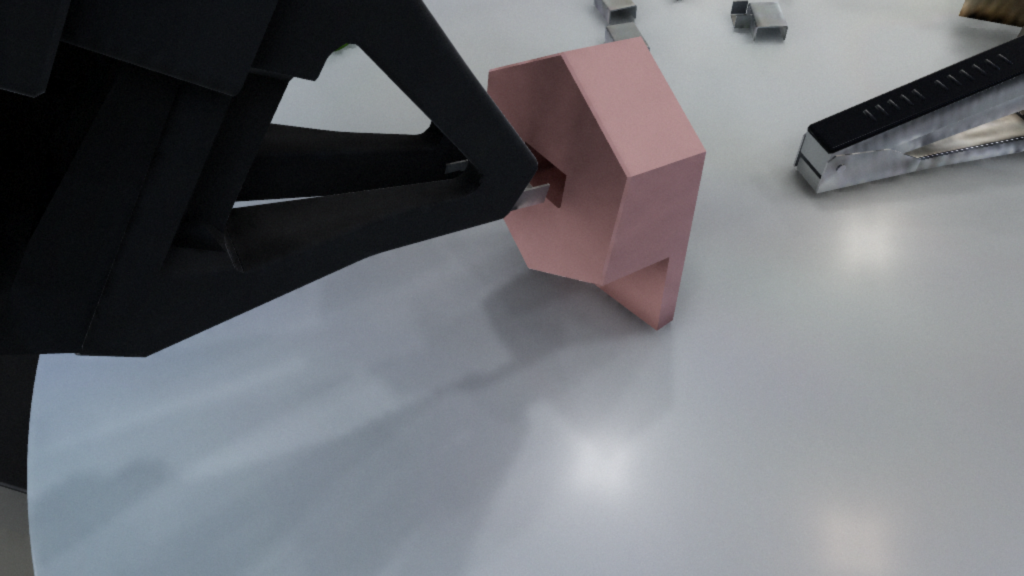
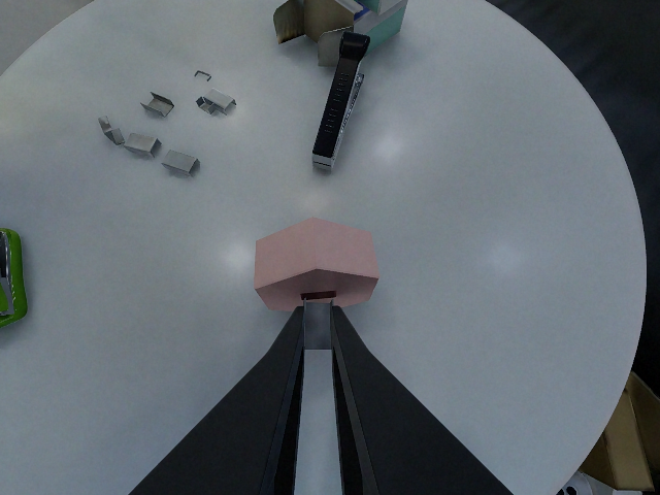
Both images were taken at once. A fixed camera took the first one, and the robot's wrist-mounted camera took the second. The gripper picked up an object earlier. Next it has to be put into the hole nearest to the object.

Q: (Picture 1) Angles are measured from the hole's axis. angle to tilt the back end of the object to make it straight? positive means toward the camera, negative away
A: +2°
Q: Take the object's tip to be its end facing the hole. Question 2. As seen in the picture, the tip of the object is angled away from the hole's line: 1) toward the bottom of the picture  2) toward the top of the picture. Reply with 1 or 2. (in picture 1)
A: 1
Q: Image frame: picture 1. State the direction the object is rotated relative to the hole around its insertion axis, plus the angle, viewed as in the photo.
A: clockwise, 11°
